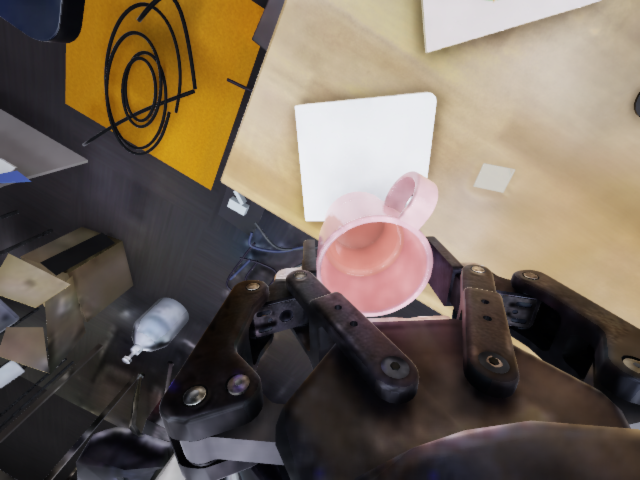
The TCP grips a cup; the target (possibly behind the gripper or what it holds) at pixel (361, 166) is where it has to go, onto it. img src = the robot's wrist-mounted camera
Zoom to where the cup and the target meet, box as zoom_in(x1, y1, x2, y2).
zoom_in(210, 10, 550, 350)
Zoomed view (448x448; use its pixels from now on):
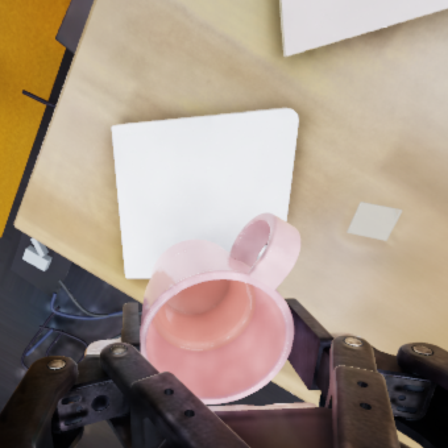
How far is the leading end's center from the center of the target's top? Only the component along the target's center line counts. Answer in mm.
Unclear at this size: about 15 to 39 mm. A closer look would help.
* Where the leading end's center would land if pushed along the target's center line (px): [197, 261]
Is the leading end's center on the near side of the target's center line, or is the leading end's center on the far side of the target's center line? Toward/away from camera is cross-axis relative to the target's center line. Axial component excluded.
Far side
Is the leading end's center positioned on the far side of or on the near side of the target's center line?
Far side
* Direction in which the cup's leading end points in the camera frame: [-0.03, -0.45, 0.89]
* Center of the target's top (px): [199, 206]
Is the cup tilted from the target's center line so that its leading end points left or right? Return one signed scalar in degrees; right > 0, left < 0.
-13
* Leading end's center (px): [192, 279]
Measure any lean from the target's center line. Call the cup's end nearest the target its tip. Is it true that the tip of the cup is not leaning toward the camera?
Yes
